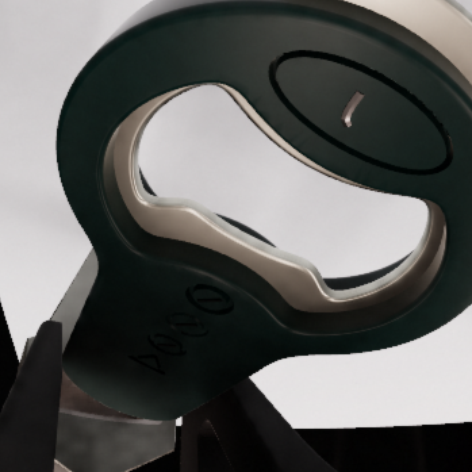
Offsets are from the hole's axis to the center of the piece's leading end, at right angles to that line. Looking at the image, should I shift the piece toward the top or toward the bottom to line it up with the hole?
Shift it toward the top of the image.
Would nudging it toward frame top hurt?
No
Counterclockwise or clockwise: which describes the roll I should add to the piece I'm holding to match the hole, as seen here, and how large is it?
Counterclockwise, 20°.
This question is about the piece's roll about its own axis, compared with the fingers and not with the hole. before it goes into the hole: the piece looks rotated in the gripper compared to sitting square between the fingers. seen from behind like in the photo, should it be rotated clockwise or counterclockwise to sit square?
counterclockwise
